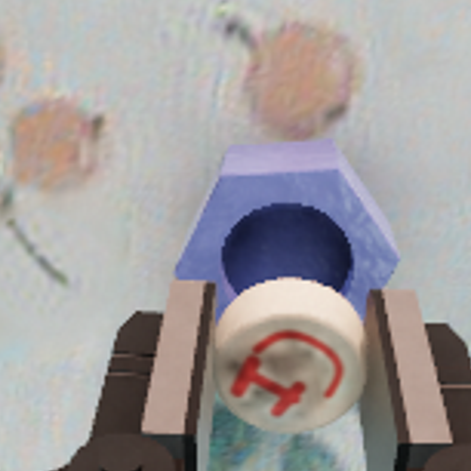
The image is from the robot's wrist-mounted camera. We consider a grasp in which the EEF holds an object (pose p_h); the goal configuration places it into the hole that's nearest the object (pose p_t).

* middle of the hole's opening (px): [286, 267]
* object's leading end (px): [289, 339]
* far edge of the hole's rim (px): [286, 328]
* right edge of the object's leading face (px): [364, 339]
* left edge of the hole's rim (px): [219, 266]
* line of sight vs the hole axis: 21 degrees
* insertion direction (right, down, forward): [0.01, -0.28, 0.96]
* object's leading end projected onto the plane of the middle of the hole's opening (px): [289, 268]
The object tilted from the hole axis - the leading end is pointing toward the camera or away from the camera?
toward
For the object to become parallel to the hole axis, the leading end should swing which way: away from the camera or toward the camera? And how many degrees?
away, 9 degrees
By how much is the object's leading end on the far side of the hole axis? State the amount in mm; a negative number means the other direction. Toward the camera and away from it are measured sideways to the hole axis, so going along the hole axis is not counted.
0.2
